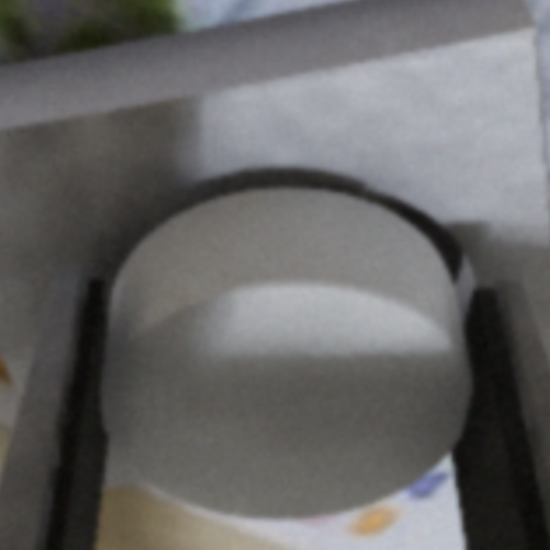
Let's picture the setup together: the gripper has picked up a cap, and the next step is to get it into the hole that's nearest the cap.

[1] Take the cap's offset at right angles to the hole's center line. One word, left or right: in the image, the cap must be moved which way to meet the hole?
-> right

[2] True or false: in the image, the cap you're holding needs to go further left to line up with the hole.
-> False

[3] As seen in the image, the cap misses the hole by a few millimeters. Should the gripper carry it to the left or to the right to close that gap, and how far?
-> To the right, 3.5 mm

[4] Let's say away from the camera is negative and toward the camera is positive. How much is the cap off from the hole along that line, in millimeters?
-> +5.1 mm

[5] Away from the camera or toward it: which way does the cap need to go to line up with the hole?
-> away

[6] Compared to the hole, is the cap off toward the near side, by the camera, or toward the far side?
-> Toward the near side, 5.1 mm.
